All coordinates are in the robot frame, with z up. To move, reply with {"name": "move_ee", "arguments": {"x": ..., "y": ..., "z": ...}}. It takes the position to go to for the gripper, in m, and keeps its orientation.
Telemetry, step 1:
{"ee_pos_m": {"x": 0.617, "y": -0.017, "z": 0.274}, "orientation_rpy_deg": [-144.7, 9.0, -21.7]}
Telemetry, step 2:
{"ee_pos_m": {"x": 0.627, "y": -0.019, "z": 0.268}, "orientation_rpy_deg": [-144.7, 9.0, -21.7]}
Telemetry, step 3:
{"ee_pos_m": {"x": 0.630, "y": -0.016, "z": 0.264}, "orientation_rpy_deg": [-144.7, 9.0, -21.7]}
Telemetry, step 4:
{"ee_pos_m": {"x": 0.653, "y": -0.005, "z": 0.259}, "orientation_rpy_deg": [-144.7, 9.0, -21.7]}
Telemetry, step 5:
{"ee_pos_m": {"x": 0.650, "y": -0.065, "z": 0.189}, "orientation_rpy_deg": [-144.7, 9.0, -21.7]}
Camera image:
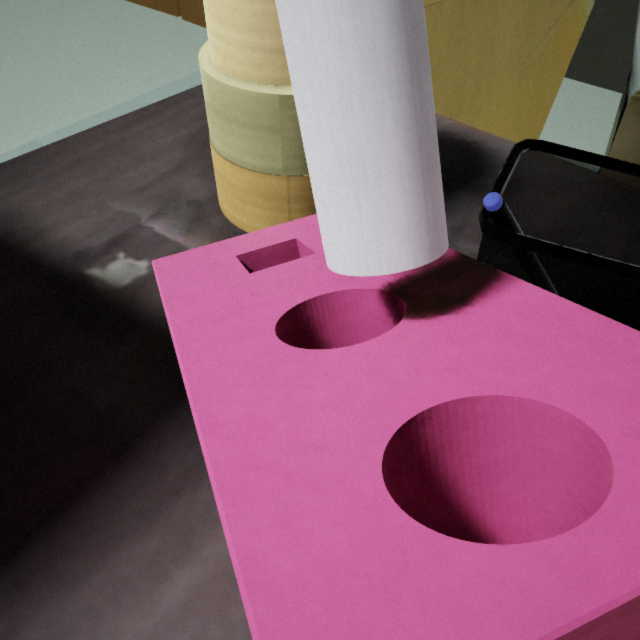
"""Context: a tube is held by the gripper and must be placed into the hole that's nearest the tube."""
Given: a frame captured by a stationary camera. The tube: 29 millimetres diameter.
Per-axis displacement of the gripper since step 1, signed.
{"x": 0.033, "y": -0.048, "z": -0.085}
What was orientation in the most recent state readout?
[-144.7, 9.0, -21.7]
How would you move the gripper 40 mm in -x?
{"name": "move_ee", "arguments": {"x": 0.610, "y": -0.065, "z": 0.189}}
